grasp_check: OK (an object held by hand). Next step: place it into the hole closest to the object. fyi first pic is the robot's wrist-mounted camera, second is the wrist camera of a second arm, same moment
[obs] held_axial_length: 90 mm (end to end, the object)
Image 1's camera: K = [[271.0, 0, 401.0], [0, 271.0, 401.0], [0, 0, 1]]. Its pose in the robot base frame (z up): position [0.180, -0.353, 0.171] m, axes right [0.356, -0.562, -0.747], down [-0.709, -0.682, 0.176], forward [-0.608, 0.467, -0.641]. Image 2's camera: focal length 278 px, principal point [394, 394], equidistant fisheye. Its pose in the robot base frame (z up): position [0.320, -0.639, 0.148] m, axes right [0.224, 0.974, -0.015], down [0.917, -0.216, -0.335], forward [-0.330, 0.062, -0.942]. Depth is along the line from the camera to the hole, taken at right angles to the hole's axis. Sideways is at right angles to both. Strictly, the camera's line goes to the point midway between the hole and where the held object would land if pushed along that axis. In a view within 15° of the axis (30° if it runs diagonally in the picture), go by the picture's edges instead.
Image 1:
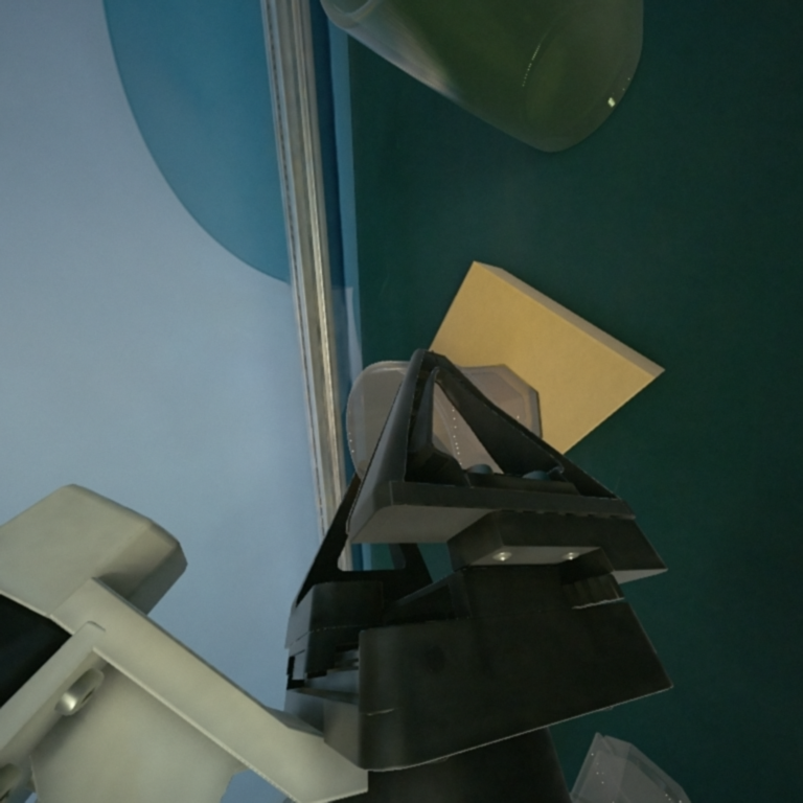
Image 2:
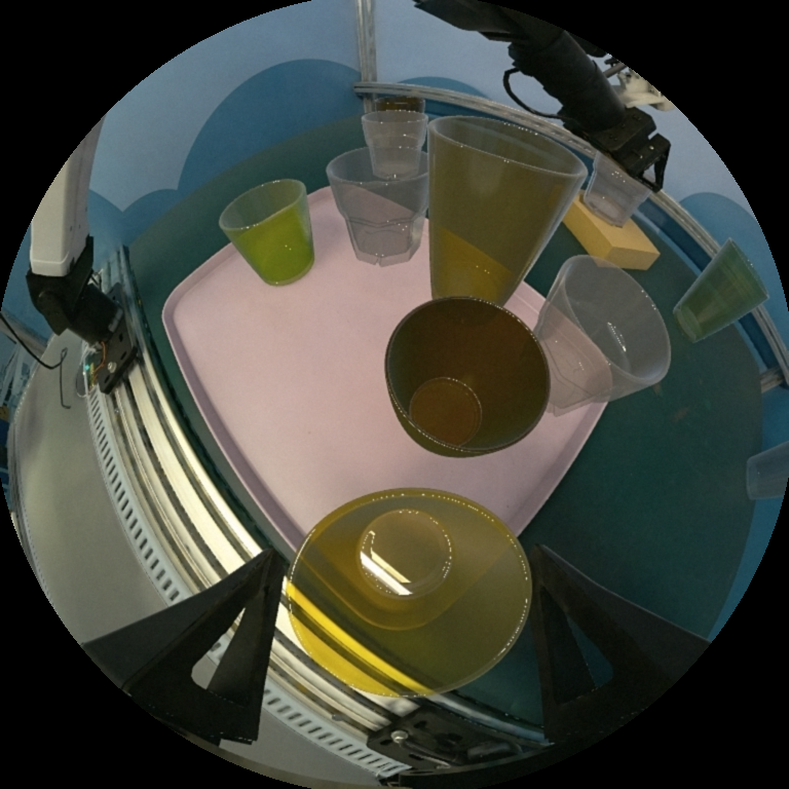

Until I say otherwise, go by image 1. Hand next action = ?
Move the object 3.8 mm further from the camera. Then push it straight in.
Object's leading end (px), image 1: [492, 412]
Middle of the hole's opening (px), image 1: [490, 414]
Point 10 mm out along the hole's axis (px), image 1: [482, 417]
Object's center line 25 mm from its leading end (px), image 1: [470, 420]
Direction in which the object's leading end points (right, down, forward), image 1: [0.76, -0.17, 0.63]
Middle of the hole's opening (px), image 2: [601, 210]
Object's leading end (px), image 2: [603, 210]
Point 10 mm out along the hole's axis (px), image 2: [604, 205]
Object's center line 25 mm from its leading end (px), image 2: [611, 196]
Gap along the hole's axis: 2.6 mm
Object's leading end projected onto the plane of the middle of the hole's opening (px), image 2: [602, 212]
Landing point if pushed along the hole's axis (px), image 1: [494, 411]
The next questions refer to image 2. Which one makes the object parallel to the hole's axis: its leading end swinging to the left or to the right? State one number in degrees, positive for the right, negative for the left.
0
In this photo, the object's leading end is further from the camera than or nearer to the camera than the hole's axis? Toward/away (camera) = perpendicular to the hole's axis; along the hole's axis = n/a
Nearer
